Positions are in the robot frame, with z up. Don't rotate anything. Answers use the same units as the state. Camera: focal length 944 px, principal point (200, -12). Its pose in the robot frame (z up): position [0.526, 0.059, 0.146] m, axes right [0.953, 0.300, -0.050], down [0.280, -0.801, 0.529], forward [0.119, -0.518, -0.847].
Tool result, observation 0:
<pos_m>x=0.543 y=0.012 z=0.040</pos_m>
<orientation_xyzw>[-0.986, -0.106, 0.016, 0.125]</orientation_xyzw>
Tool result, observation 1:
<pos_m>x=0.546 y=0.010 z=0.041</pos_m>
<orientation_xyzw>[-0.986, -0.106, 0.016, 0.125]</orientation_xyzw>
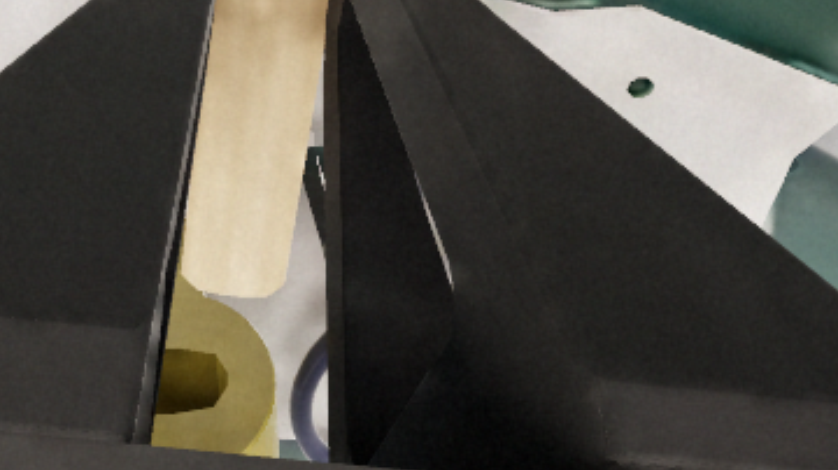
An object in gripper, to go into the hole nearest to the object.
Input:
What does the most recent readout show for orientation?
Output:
[-0.986, -0.106, 0.016, 0.125]
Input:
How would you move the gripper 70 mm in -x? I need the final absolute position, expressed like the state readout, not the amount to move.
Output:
x=0.476 y=0.010 z=0.041
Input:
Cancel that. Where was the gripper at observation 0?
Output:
x=0.543 y=0.012 z=0.040
